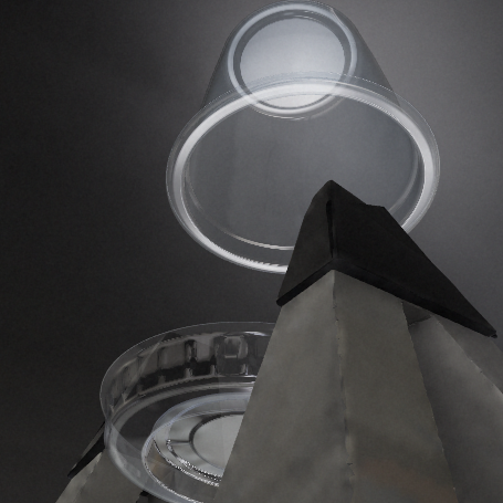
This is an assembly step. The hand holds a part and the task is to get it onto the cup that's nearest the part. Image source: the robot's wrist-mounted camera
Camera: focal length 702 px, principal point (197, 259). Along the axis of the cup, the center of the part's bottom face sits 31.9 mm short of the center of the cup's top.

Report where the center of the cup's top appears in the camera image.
(300, 192)

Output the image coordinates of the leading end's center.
(257, 417)

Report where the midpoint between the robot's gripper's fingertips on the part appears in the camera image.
(248, 276)

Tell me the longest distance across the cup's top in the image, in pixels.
276

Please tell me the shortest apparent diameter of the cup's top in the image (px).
195

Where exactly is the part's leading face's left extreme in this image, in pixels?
(102, 411)

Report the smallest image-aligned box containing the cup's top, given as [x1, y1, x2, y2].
[165, 79, 440, 276]

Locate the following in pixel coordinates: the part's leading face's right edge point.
(421, 423)

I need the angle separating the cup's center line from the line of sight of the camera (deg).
44.8

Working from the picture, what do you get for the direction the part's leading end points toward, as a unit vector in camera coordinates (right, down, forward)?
[0.10, -0.74, 0.66]

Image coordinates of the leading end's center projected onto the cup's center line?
(312, 363)

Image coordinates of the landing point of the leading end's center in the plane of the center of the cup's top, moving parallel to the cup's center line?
(255, 253)

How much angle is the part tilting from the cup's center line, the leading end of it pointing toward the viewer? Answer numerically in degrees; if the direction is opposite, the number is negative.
-2.2

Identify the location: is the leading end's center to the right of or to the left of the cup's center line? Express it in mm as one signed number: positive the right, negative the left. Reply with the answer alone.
-7.9

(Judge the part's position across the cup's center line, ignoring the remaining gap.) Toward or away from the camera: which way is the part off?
Away from the camera

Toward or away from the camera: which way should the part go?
Toward the camera

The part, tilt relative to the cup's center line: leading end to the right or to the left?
Right
